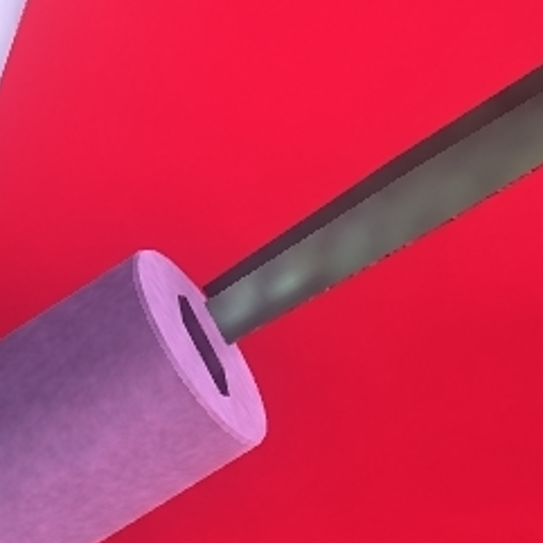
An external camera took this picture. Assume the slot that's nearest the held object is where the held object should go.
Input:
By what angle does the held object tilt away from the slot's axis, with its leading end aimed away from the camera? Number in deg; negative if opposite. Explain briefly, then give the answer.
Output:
If it were straight, the held object would be seen about 75° from end-on
It's seen about 83° from end-on
Its back end leans 83 - 75 = 8° further from the camera, so its leading end points nearer to the camera
So: -8
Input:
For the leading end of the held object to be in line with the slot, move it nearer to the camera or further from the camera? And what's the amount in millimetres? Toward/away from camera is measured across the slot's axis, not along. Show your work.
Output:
Leading end at [212, 318], slot at [203, 345]
Gap along the axis ≈ 1.9 mm
Pushed straight in, it lands at [197, 328]
Its miss has a component of 4.2 px further from the camera
Scale that way ≈ 2.59 px/mm
Offset = 4.2 / 2.59 = 1.6 mm
So: nearer, 1.6 mm
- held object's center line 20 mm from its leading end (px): [379, 216]
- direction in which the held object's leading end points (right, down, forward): [-0.85, 0.51, 0.12]
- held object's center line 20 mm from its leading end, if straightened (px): [374, 216]
